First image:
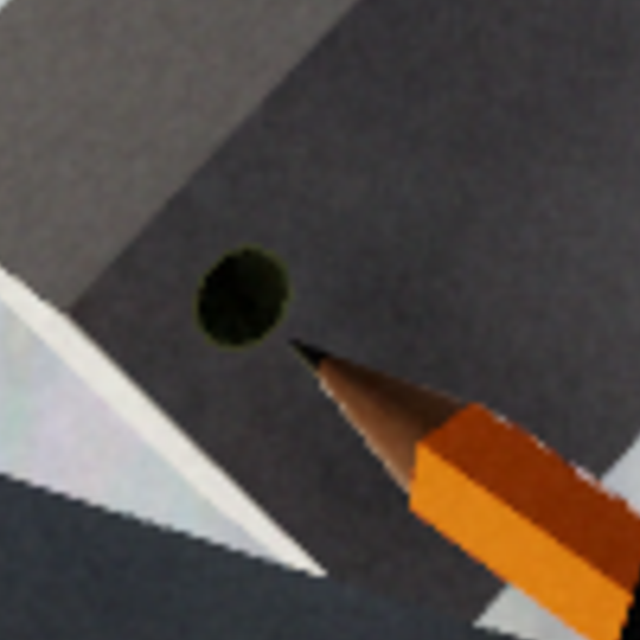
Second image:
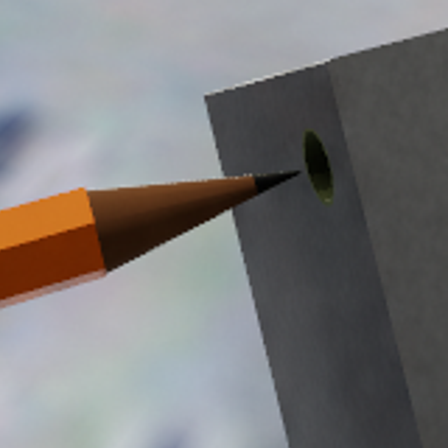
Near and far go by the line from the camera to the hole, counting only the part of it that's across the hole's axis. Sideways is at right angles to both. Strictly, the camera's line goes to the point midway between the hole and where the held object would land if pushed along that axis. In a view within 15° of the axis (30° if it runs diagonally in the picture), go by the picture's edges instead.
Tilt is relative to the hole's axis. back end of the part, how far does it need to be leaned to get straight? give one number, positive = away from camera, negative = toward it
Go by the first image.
-7°
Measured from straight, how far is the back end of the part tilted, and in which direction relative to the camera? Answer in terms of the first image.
7°, away from the camera
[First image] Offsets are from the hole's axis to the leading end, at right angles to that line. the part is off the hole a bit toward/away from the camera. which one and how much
away, 5 mm
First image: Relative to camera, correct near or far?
Near
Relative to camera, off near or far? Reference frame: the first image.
Far
